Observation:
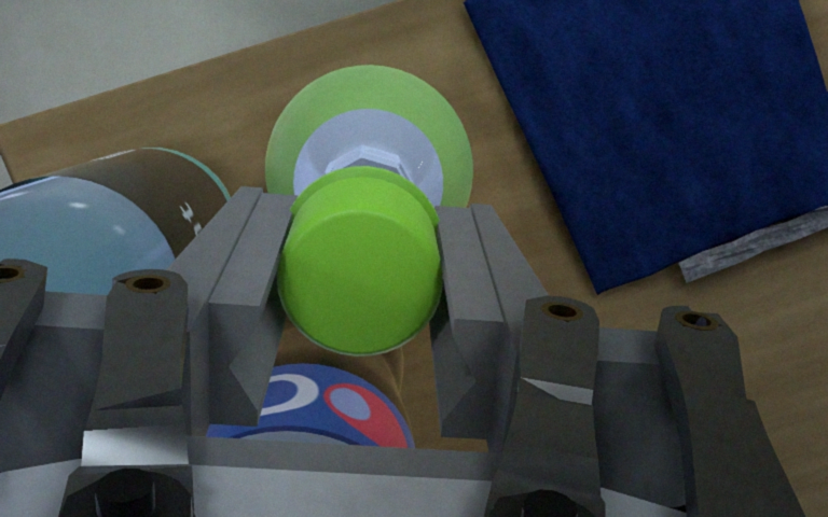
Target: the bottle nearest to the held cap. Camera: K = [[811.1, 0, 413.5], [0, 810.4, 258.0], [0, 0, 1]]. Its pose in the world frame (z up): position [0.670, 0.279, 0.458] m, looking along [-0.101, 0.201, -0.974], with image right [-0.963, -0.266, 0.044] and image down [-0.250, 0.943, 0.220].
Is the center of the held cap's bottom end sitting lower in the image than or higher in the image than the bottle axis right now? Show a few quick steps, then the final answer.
Leading end at (363, 244), bottle at (367, 204)
Gap along the axis ≈ 42.4 mm
Pushed straight on, it lands at (365, 210)
Its miss has a component of 6.4 px toward the bottom of the picture
Scale that way ≈ 3.86 px/mm
Offset = 6.4 / 3.86 = 1.7 mm
So: Lower

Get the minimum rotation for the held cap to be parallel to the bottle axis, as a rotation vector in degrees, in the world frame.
[7, 1, 0]

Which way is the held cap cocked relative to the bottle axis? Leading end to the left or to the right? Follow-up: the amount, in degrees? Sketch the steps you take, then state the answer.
Leading end at (363, 244)
20 mm back along its center line: (360, 279)
If it were straight, that would be at (361, 267)
The difference has a component of 1.0 px to the left
At about 5.52 px/mm, that's 1.0 / 5.52 = 0.2 mm
Its tail end leans asin(0.2 / 20) = 1° that way, so its leading end points to the right
So: Right, 1°

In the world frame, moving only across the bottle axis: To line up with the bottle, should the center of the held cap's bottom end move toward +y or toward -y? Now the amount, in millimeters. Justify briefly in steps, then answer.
Move to the right ≈ 0.3 mm, along [-0.96, -0.27, 0.00]
Move toward the bottom of the picture ≈ -1.6 mm, along [-0.27, 0.96, 0.00]
y: 0.3 × -0.27 + -1.6 × 0.96 = -1.6 mm
So: -y, 1.6 mm

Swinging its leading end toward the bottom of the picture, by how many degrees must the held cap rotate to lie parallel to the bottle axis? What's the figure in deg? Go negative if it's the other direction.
7

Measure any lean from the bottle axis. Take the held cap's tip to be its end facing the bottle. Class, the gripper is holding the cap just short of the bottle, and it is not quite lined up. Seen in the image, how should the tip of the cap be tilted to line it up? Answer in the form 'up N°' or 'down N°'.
down 7°

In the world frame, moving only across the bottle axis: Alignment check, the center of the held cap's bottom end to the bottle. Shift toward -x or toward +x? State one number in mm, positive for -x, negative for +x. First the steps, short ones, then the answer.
Move to the right ≈ 0.3 mm, along [-0.96, -0.27, 0.00]
Move toward the bottom of the picture ≈ -1.6 mm, along [-0.27, 0.96, 0.00]
x: 0.3 × -0.96 + -1.6 × -0.27 = 0.1 mm
So: -0.1
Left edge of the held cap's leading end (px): (282, 245)
